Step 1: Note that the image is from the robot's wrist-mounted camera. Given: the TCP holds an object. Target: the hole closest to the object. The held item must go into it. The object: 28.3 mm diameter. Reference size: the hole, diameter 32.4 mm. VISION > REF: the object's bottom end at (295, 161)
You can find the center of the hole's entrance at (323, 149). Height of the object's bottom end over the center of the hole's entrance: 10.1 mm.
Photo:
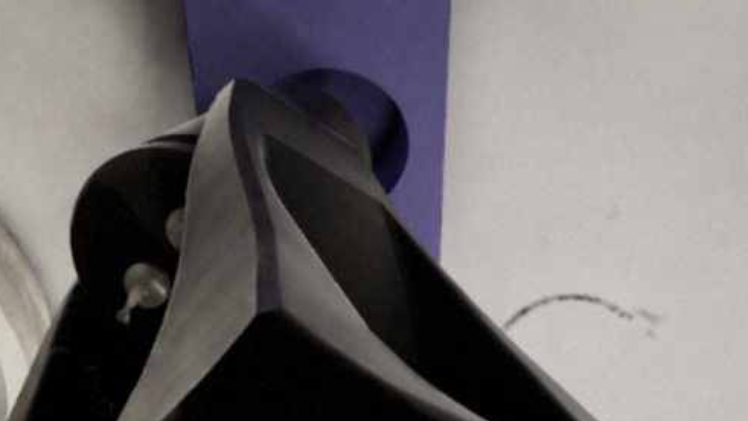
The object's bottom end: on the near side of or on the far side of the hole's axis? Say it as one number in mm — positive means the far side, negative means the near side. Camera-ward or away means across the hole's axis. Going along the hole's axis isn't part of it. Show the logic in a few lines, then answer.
Leading end at (295, 161), hole at (323, 149)
Gap along the axis ≈ 10.1 mm
Pushed straight in, it lands at (296, 135)
Its miss has a component of 13.9 px to the near side
Scale that way ≈ 4.78 px/mm
Offset = 13.9 / 4.78 = 2.9 mm
Answer: -2.9

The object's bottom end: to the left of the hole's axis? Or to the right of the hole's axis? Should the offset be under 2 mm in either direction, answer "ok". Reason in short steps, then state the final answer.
Leading end at (295, 161), hole at (323, 149)
Gap along the axis ≈ 10.1 mm
Pushed straight in, it lands at (296, 135)
Its miss has a component of 26.8 px left
Scale that way ≈ 5.34 px/mm
Offset = 26.8 / 5.34 = 5.0 mm
Answer: left

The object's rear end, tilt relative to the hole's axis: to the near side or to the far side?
near side

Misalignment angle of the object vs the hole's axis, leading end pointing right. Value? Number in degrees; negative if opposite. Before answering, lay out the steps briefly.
Leading end at (295, 161)
50 mm back along its center line: (162, 262)
If it were straight, that would be at (292, 348)
The difference has a component of 126.6 px left
At about 8.0 px/mm, that's 126.6 / 8.0 = 15.8 mm
Its rear end leans asin(15.8 / 50) = 18° that way, so its leading end points right
Answer: 18
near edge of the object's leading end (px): (300, 81)
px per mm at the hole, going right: 5.3
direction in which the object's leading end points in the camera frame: [0.29, -0.30, 0.91]
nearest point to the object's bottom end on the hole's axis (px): (324, 175)
